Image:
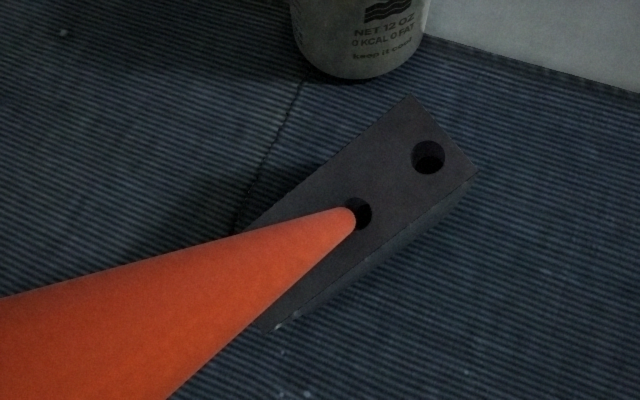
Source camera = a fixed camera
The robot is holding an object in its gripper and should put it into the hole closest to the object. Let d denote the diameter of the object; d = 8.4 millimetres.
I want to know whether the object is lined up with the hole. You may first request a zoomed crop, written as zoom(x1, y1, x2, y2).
zoom(280, 170, 380, 270)
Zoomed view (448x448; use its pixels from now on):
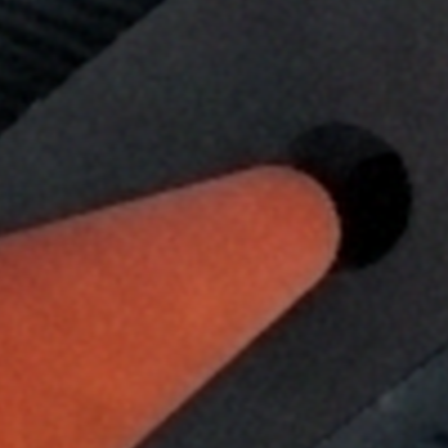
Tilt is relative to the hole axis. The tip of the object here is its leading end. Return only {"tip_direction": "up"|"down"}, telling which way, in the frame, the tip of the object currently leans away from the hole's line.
{"tip_direction": "up"}
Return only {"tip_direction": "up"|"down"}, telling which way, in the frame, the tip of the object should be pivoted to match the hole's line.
{"tip_direction": "down"}
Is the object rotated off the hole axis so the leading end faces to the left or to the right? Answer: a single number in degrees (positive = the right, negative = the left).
-5
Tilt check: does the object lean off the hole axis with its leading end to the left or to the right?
Left
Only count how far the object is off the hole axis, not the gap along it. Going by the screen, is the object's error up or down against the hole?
The error is down on the screen.
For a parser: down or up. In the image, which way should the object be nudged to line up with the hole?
up
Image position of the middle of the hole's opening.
[336, 197]
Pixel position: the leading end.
[275, 230]
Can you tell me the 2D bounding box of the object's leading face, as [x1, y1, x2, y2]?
[211, 165, 340, 295]
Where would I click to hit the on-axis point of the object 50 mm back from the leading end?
[123, 313]
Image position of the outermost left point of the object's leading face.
[210, 231]
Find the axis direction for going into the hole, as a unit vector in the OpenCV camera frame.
[0.26, 0.09, 0.96]
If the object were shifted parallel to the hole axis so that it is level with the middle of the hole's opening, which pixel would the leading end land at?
[284, 232]
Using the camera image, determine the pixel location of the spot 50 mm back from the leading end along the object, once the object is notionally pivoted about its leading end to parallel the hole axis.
[13, 180]
